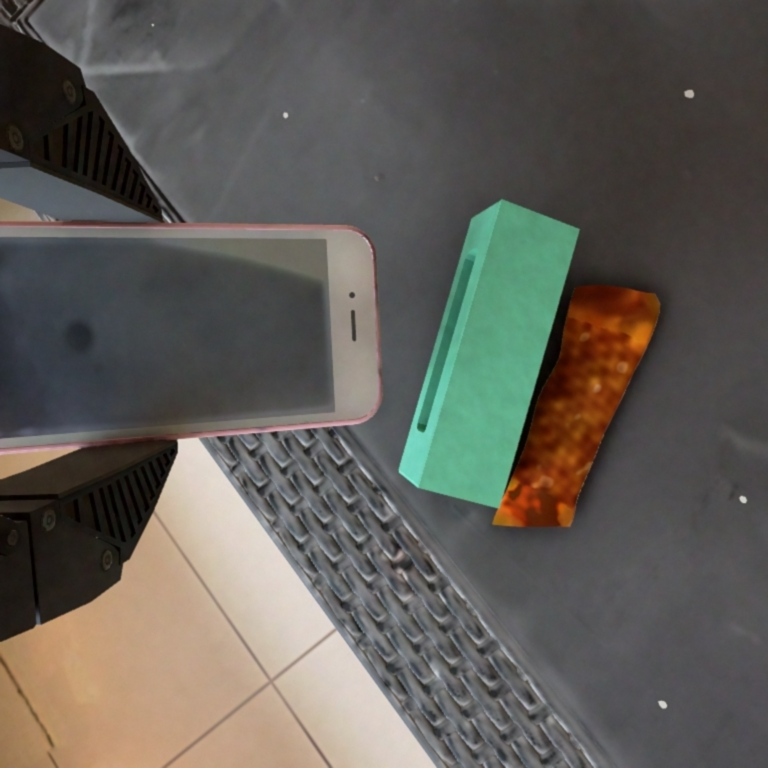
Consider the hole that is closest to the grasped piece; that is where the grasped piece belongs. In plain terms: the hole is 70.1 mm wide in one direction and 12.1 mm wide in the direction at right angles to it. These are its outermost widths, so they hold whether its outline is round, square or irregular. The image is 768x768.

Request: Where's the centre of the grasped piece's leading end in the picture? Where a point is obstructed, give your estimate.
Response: [377, 325]
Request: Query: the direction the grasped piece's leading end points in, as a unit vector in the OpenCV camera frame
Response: [0.96, -0.06, 0.29]
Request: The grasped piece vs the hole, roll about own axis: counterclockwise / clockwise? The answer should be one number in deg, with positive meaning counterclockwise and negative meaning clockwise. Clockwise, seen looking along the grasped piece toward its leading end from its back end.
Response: 0
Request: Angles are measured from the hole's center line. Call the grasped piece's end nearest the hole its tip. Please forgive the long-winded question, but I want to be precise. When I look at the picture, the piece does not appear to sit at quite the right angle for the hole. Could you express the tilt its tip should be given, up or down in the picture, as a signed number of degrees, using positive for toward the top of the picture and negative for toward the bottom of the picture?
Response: -19°
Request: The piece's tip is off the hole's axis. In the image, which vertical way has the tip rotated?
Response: Up
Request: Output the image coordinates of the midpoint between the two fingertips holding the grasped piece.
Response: [139, 334]
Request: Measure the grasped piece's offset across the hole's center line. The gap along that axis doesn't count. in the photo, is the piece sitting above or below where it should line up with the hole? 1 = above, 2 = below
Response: 2
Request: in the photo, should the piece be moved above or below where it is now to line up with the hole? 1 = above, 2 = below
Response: 1
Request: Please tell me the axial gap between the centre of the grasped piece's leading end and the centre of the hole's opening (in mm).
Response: 26.4 mm
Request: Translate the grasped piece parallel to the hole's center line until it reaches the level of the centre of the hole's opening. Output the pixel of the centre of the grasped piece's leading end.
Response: [444, 346]
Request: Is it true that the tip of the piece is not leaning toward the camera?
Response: Yes
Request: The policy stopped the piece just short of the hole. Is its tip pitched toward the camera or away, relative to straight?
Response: Its tip is pitched away from the camera.
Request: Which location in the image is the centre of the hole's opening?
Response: [446, 340]
